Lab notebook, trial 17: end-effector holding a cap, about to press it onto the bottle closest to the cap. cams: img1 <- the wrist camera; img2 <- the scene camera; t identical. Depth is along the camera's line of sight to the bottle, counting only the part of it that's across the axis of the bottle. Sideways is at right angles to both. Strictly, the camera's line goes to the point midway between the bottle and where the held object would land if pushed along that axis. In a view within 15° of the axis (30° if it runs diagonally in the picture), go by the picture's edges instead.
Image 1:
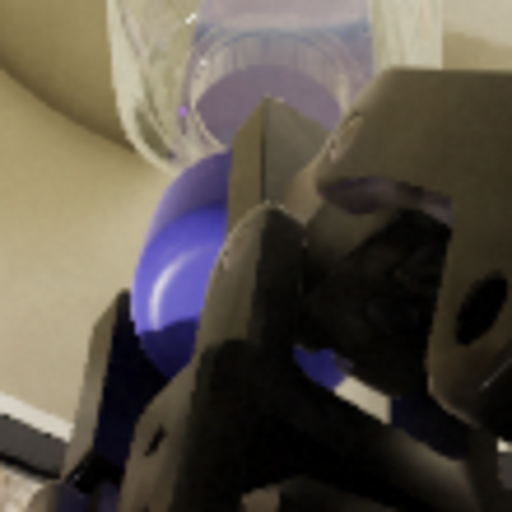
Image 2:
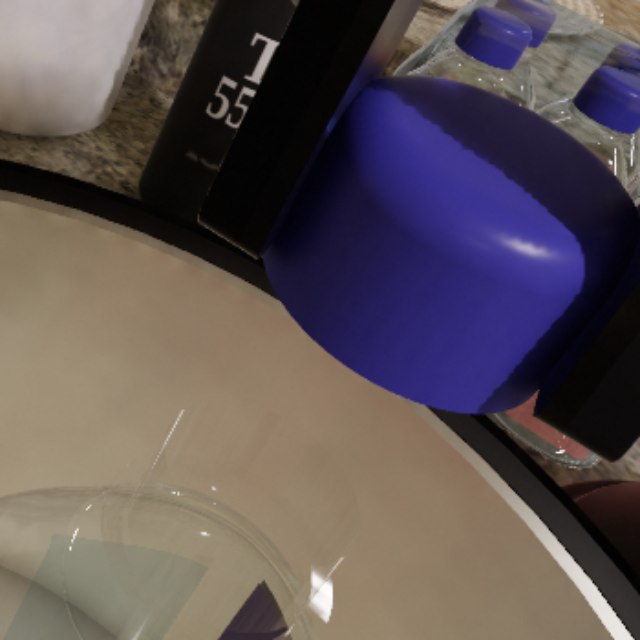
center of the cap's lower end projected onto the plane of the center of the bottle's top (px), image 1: [267, 153]
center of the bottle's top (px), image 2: [262, 477]
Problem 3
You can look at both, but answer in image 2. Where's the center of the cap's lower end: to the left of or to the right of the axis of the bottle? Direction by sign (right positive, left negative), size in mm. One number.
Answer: +1.8
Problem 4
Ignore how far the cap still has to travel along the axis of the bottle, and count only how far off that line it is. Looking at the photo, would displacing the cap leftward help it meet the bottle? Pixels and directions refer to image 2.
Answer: Yes
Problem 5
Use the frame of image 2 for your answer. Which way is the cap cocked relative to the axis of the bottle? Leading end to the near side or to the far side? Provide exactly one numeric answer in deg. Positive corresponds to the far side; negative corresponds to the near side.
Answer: +5
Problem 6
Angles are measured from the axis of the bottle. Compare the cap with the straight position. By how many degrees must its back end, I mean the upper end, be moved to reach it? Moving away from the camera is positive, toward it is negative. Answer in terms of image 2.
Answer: +5°
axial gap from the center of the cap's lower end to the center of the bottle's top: 30.3 mm
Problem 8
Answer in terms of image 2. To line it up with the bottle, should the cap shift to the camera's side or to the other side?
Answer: the camera's side
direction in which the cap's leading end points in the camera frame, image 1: [0.20, -0.35, 0.91]
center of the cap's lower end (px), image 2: [400, 298]
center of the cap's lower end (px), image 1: [262, 250]
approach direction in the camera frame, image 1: [0.12, -0.39, 0.91]
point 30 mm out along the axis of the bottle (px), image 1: [262, 234]
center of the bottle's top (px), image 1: [267, 140]
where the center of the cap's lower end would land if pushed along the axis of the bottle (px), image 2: [279, 480]
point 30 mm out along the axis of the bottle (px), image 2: [380, 295]
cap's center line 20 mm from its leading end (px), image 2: [502, 148]
